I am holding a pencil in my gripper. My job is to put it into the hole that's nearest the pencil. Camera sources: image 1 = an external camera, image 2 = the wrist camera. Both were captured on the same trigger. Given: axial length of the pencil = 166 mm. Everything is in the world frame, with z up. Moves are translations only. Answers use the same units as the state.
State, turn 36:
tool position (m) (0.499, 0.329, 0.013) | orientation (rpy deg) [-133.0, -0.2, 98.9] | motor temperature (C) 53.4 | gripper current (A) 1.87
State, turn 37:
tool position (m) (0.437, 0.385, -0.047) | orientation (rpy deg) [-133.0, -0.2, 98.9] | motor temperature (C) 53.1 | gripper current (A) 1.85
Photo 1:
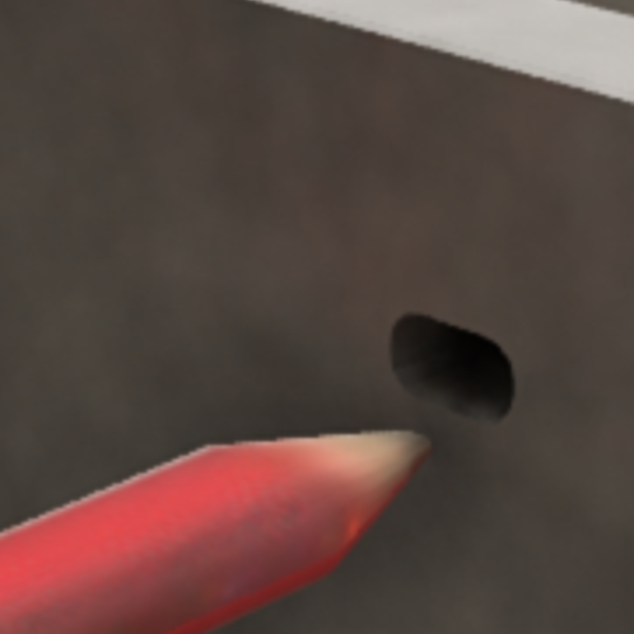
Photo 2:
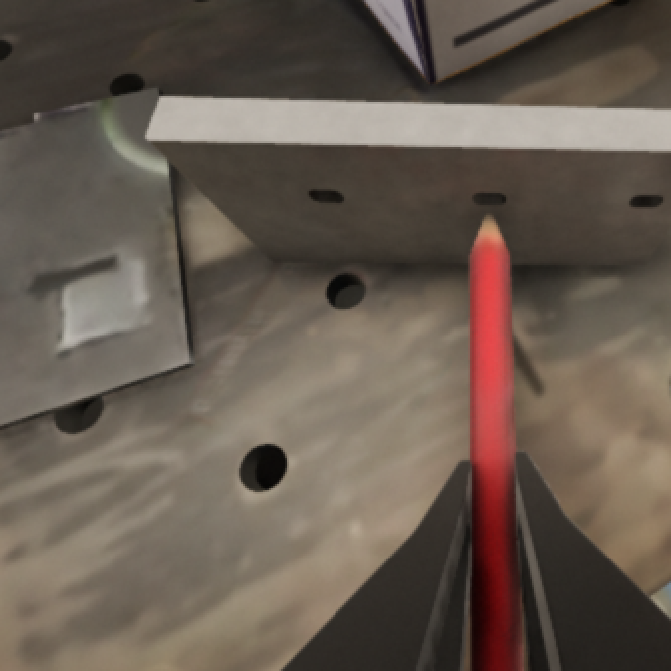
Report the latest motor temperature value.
53.1 C
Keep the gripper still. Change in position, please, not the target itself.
(0.000, 0.000, 0.000)
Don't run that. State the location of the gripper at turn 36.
(0.499, 0.329, 0.013)
